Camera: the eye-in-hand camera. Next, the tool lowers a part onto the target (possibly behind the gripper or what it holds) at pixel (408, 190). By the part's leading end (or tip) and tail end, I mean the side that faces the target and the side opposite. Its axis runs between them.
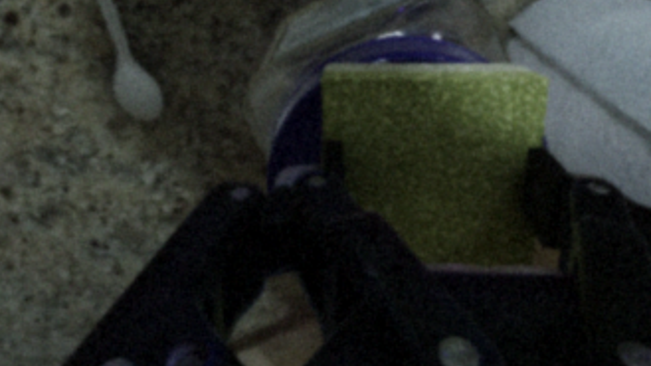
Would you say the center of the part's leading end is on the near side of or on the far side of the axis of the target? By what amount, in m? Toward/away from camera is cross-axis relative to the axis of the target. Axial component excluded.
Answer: far side, 0.001 m
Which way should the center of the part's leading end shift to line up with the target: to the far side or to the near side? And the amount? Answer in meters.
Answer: near side, 0.001 m
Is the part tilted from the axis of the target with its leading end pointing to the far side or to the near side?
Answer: far side
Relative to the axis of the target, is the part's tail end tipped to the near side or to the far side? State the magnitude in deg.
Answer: near side, 5°
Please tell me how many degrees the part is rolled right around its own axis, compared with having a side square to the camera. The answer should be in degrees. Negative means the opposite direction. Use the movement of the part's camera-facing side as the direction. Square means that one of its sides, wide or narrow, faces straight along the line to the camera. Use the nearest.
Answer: 16
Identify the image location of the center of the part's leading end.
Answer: (416, 211)
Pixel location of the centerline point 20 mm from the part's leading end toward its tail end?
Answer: (426, 245)
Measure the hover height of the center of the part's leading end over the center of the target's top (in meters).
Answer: 0.013 m
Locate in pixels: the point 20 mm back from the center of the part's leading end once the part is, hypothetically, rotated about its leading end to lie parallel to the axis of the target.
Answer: (426, 250)
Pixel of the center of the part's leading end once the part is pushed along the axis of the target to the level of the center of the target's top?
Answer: (411, 191)
